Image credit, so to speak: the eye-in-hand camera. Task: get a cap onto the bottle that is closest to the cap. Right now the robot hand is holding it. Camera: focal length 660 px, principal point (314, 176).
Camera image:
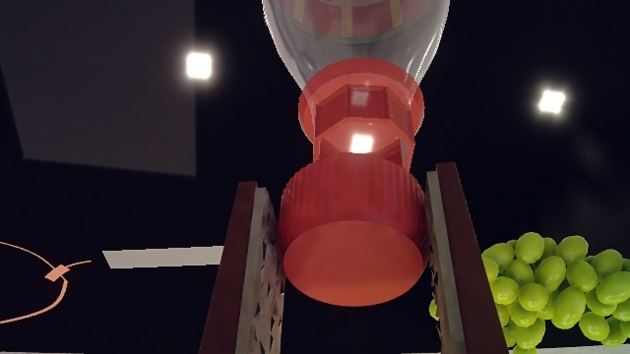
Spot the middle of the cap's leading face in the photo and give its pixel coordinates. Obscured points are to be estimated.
(352, 206)
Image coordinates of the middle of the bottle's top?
(362, 156)
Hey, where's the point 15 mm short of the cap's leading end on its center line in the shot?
(352, 262)
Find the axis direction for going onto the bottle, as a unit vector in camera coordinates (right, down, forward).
[0.02, -0.70, 0.72]
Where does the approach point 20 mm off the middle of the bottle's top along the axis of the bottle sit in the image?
(365, 219)
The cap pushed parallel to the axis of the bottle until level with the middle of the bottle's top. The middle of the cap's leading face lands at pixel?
(351, 145)
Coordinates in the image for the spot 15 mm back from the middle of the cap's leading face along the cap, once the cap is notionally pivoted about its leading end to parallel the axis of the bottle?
(354, 262)
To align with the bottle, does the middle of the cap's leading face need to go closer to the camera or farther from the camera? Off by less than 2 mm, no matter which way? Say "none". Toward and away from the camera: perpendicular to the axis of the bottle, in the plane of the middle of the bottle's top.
Farther
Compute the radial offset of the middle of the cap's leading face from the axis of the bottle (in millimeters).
4.4 mm
